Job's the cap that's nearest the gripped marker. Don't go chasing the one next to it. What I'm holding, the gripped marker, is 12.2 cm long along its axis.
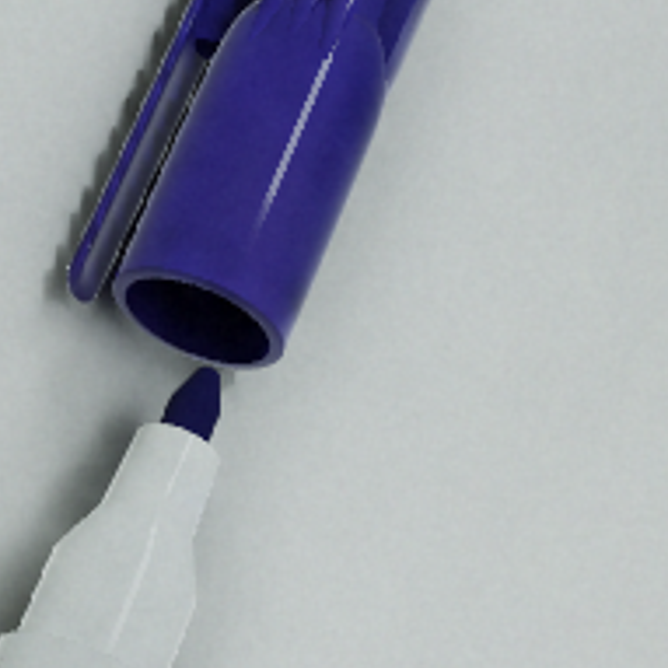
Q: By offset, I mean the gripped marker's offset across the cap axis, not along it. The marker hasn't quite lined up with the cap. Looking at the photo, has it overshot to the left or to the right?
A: It has overshot to the right.

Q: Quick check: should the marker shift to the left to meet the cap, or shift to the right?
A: It should shift to the left.

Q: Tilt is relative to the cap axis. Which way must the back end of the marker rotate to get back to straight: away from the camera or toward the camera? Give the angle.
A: Away from the camera, 5°

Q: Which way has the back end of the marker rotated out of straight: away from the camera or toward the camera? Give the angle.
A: Toward the camera, 5°

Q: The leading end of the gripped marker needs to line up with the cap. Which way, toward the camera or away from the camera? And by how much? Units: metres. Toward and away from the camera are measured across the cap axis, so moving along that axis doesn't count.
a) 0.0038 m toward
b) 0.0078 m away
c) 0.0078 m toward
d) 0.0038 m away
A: d

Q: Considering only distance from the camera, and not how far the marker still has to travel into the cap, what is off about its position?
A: It is too close to the camera

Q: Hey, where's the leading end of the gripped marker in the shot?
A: [211, 368]

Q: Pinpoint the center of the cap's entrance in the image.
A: [197, 322]

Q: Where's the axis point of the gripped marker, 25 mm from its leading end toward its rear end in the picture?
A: [99, 638]

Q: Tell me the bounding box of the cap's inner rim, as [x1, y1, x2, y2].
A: [125, 277, 270, 363]

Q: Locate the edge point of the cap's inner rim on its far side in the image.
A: [185, 351]

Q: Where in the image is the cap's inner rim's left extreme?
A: [125, 291]

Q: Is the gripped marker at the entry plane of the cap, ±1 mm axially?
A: no

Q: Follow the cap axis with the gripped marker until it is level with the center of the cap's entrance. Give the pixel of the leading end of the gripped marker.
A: [233, 316]

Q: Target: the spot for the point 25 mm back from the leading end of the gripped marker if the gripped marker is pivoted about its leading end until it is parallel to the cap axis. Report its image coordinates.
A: [92, 643]

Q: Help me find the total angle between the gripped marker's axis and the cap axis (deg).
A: 5 degrees
